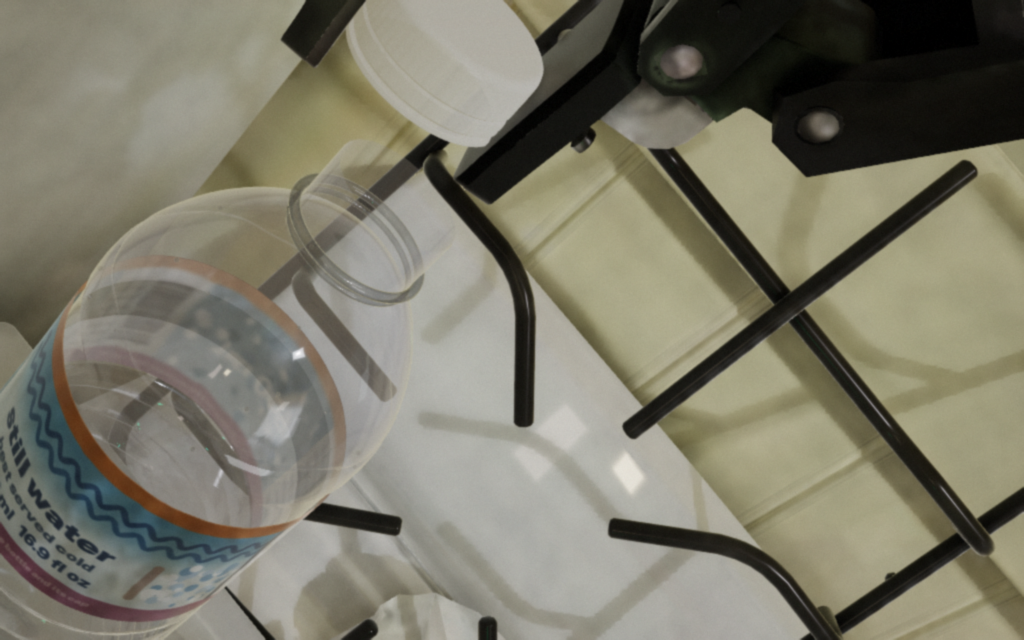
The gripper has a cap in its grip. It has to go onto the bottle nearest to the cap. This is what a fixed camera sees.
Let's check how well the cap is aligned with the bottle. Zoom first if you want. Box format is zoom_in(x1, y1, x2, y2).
zoom_in(90, 0, 550, 460)
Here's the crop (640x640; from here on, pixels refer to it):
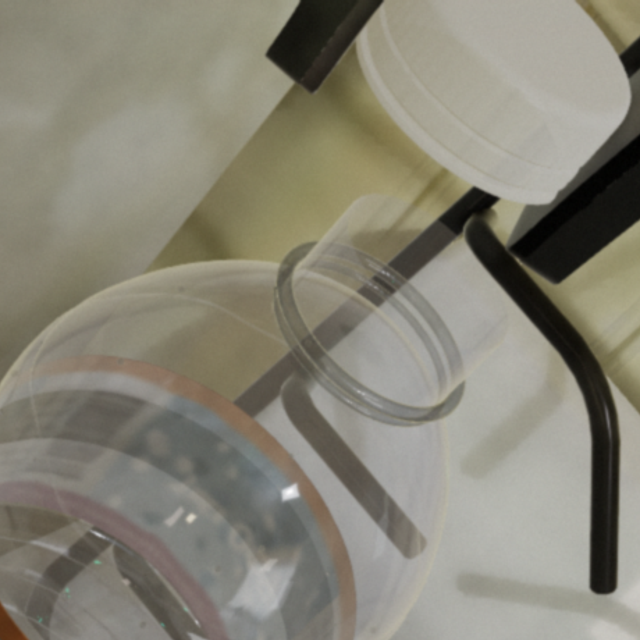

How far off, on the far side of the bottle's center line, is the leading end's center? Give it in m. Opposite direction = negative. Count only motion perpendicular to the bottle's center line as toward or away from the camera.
-0.0034

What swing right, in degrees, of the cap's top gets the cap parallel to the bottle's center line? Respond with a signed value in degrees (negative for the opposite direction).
3

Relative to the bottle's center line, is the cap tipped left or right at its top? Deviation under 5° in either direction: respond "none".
none

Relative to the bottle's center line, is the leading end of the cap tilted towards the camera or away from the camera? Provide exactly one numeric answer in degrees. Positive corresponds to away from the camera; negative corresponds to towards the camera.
6

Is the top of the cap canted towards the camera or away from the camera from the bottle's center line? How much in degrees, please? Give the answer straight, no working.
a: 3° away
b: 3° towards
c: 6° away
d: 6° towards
d
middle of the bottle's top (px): x=378, y=325
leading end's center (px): x=469, y=106
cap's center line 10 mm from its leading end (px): x=521, y=39
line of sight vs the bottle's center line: 59°
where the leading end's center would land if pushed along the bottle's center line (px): x=311, y=283
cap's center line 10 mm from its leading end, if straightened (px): x=527, y=40
